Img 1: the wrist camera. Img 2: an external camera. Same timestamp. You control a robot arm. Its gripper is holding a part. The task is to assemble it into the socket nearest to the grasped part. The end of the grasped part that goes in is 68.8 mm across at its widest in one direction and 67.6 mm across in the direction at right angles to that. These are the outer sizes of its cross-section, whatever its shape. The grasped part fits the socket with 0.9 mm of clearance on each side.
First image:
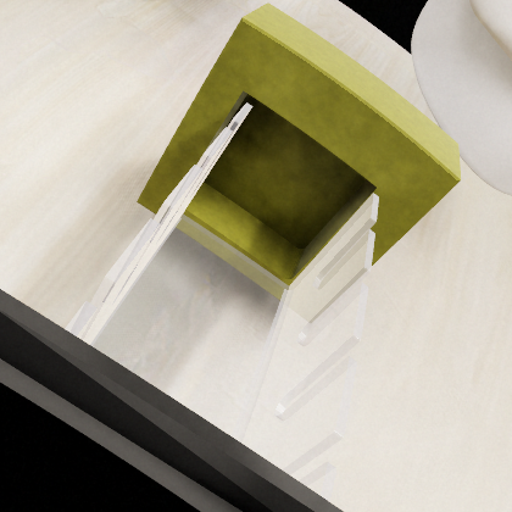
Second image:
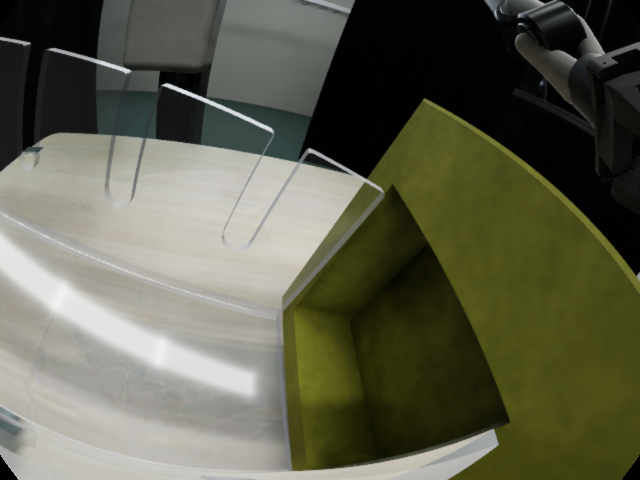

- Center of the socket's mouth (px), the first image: [269, 192]
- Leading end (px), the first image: [272, 203]
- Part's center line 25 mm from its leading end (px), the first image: [260, 228]
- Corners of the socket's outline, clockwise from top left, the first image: [243, 90], [377, 187], [289, 282], [173, 201]
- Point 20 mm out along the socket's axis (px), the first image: [257, 212]
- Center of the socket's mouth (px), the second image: [351, 344]
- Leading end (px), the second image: [335, 354]
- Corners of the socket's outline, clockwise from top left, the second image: [392, 183], [510, 422], [307, 470], [293, 308]
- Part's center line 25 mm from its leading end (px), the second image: [247, 340]
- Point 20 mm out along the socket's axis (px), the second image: [287, 334]
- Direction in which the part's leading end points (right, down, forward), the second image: [0.83, 0.33, 0.45]
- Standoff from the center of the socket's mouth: 6 mm
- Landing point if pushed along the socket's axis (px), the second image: [352, 355]
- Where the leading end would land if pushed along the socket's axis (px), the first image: [275, 198]

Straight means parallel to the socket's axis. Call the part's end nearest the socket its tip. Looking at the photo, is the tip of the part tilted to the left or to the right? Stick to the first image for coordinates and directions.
To the left.

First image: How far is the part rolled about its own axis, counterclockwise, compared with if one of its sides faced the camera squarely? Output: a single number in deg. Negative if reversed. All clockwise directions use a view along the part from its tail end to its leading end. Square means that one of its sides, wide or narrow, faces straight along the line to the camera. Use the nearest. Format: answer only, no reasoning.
-11

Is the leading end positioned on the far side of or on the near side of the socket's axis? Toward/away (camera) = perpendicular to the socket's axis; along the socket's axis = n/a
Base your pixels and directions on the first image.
Far side

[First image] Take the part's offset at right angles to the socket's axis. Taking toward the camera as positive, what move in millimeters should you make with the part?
1 mm

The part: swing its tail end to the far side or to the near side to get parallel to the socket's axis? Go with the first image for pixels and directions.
Far side

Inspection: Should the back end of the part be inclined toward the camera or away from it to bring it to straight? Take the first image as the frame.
The back end should be inclined 4° away from the camera.

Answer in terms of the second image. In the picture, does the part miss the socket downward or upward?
It misses downward in the picture.
